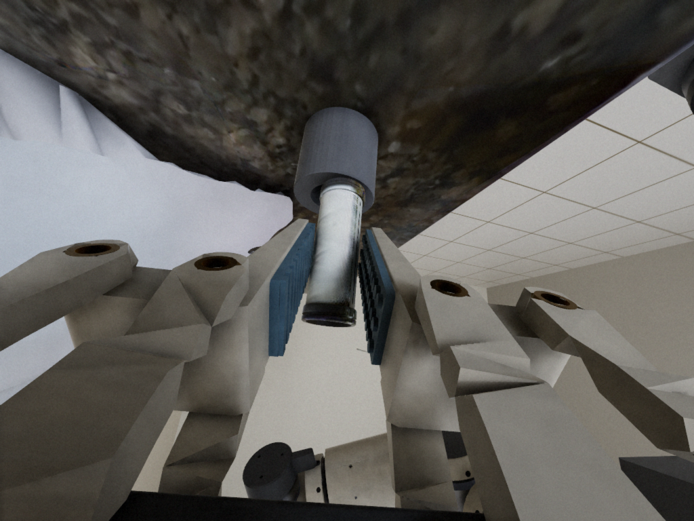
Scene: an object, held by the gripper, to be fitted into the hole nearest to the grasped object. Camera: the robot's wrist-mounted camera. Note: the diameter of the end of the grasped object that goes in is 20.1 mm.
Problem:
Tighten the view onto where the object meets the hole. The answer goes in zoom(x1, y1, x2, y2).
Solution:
zoom(250, 110, 490, 350)
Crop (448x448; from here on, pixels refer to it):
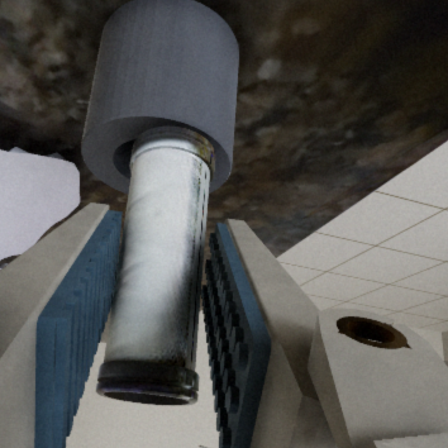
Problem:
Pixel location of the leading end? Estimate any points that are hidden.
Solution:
(174, 152)
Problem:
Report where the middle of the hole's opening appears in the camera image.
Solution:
(156, 165)
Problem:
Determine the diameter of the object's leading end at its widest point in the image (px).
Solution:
83 px
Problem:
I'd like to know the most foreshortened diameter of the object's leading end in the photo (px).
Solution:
51 px
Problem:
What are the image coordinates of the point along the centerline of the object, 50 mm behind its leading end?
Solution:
(152, 356)
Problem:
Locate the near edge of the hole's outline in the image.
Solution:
(158, 138)
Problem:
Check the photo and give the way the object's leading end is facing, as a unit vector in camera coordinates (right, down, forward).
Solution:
[0.08, -0.93, 0.37]
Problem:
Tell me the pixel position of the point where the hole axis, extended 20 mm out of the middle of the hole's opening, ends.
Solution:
(147, 233)
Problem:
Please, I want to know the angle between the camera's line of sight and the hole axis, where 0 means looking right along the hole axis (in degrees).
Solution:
58 degrees
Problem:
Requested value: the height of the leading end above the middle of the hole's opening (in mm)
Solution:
2 mm
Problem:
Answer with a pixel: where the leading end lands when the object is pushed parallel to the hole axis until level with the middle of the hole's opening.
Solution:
(175, 144)
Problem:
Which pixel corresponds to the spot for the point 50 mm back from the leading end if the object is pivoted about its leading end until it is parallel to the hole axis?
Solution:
(150, 358)
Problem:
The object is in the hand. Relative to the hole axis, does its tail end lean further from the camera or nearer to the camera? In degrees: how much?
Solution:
Nearer, 3 degrees
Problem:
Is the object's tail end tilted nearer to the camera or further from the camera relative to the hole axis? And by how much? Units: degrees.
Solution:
Nearer, 3 degrees
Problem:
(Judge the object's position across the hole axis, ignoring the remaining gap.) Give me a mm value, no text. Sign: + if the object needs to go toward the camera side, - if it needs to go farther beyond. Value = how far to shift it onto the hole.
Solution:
-10
